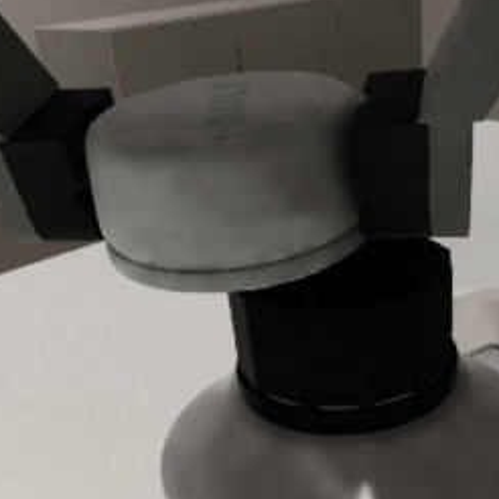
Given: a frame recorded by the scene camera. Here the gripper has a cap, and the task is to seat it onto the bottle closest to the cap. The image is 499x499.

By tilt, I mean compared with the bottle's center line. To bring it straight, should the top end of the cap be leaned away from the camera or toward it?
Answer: Lean it 5.0 degrees away from the camera.
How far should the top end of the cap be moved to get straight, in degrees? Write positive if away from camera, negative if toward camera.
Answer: +5.0°
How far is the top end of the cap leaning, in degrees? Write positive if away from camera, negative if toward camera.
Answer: -5.0°
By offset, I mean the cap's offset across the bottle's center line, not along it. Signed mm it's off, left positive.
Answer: 13.9 mm
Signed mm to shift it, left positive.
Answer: -13.9 mm
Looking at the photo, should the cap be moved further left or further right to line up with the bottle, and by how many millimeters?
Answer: Further right, 13.9 mm
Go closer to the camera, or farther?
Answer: Closer.
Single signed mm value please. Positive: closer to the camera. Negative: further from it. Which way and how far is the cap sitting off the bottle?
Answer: -2.7
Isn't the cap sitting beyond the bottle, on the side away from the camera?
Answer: Yes
